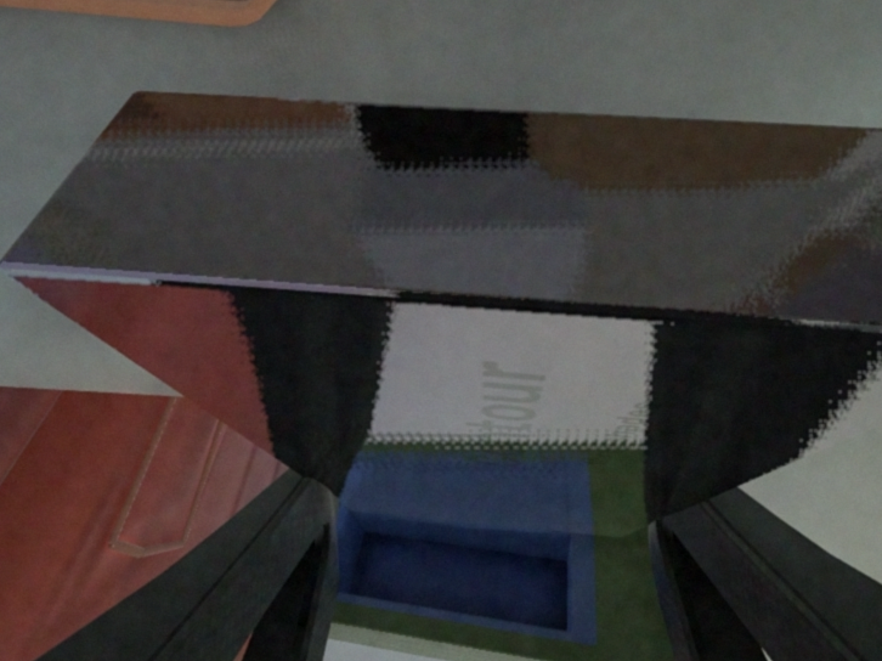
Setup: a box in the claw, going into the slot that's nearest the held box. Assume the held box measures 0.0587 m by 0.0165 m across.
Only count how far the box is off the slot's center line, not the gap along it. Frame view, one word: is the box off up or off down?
up
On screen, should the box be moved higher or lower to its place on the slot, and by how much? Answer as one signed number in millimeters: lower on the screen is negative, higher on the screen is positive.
-9.8 mm
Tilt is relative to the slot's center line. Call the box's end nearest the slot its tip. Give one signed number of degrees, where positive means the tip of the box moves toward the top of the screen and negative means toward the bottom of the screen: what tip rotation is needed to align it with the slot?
-9
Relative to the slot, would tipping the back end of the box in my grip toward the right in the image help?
No
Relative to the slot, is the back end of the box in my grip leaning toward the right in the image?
Yes
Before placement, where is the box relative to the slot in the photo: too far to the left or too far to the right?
It's too far to the right.
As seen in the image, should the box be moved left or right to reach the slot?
Left
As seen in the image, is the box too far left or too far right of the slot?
Too far right
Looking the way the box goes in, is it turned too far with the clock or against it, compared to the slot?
Against it
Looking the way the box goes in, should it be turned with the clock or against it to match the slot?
With it
